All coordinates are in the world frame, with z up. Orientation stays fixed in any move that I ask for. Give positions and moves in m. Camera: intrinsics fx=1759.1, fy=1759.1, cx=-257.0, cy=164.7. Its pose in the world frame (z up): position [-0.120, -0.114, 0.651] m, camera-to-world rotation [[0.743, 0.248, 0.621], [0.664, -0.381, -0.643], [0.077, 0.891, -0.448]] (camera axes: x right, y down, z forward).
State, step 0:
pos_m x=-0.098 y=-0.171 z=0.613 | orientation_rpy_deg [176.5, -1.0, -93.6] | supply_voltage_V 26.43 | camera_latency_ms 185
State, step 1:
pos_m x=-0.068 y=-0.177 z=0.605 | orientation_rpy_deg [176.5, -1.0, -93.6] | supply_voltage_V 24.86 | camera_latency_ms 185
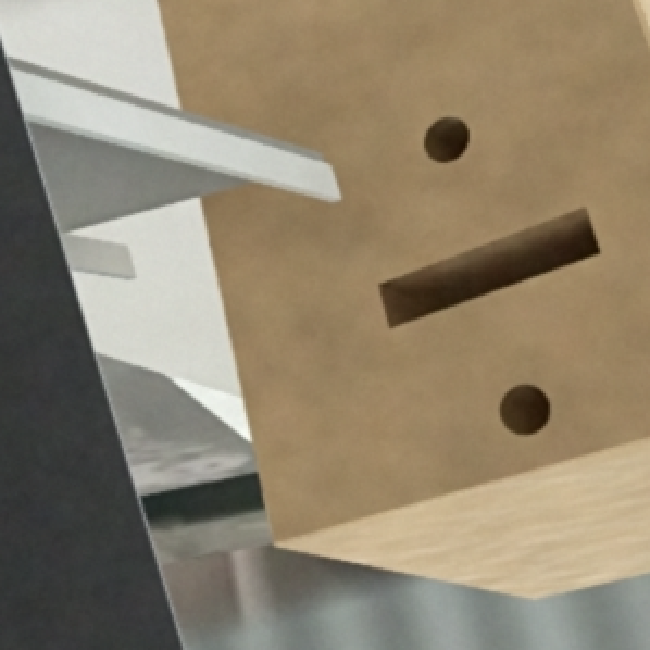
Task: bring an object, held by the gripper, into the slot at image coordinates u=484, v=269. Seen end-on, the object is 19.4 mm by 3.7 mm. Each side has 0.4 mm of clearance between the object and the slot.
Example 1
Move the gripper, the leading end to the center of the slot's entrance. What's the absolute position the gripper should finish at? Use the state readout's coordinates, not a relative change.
x=-0.036 y=-0.171 z=0.604

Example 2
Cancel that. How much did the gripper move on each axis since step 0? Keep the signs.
x=0.030 y=-0.006 z=-0.008
